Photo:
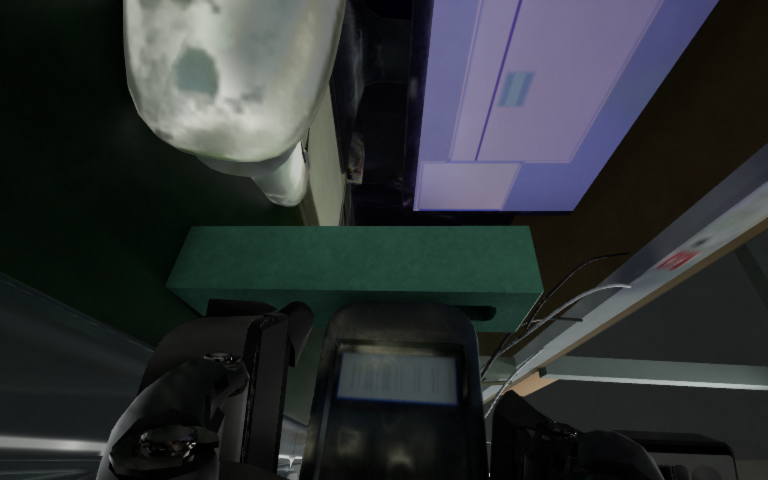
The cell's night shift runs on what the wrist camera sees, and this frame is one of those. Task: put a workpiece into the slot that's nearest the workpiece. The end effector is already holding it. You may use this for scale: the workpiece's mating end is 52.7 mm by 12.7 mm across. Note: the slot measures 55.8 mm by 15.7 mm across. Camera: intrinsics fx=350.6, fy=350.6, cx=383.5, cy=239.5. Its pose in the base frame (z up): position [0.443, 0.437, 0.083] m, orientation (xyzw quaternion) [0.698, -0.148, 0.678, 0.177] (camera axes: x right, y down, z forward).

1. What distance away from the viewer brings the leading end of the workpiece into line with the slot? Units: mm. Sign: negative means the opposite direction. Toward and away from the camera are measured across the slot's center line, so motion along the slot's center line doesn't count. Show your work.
Leading end at (401,304), slot at (422,312)
Gap along the axis ≈ 0.8 mm
Pushed straight in, it lands at (401,302)
Its miss has a component of 9.7 px toward the viewer
Scale that way ≈ 1.05 px/mm
Offset = 9.7 / 1.05 = 9.2 mm
=> 9.2

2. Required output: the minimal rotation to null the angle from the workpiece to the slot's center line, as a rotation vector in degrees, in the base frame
[-1, 1, 1]

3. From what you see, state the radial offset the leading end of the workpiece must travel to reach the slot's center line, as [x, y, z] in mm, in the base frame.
[4.2, -7.4, 9.0]

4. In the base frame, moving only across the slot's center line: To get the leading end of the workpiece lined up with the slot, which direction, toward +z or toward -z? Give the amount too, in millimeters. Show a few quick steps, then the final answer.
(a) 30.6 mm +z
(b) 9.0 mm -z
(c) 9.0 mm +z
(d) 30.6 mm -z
Move to the right ≈ 8.3 mm, along [-0.04, 0.07, 1.00]
Move away from the viewer ≈ 9.2 mm, along [0.49, -0.87, 0.08]
z: 8.3 × 1.0 + 9.2 × 0.08 = 9.0 mm
=> c

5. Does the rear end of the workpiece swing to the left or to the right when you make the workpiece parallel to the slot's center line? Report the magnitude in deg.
1° right

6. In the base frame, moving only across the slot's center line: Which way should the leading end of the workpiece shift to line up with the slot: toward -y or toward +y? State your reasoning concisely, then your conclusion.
Move to the right ≈ 8.3 mm, along [-0.04, 0.07, 1.00]
Move away from the viewer ≈ 9.2 mm, along [0.49, -0.87, 0.08]
y: 8.3 × 0.07 + 9.2 × -0.87 = -7.4 mm
=> -y

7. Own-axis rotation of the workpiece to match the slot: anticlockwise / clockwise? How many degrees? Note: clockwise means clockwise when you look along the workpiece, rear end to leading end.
1° clockwise

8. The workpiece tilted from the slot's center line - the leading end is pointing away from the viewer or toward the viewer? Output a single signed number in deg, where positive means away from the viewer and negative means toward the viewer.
1
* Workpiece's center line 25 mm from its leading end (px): (397,373)
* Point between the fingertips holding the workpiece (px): (393,407)
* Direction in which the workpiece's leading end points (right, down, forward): [0.07, -0.81, 0.58]
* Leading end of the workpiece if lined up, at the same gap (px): (422,314)
